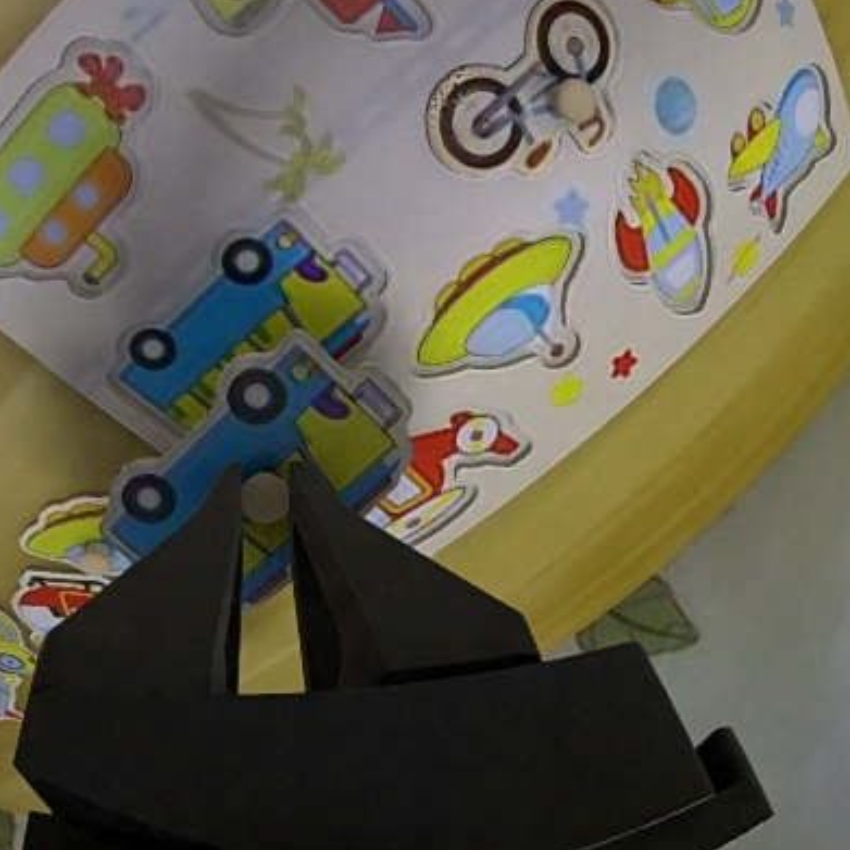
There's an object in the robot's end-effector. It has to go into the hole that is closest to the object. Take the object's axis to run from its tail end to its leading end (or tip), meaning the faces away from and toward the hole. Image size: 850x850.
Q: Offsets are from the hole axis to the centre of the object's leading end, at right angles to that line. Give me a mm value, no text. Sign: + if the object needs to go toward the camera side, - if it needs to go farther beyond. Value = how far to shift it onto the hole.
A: 22.0
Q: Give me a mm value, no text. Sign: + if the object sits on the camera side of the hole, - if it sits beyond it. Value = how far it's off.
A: -22.0
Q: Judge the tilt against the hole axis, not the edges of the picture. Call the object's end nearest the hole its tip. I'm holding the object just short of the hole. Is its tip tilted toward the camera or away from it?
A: Away from the camera.
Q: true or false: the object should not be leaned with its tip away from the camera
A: true
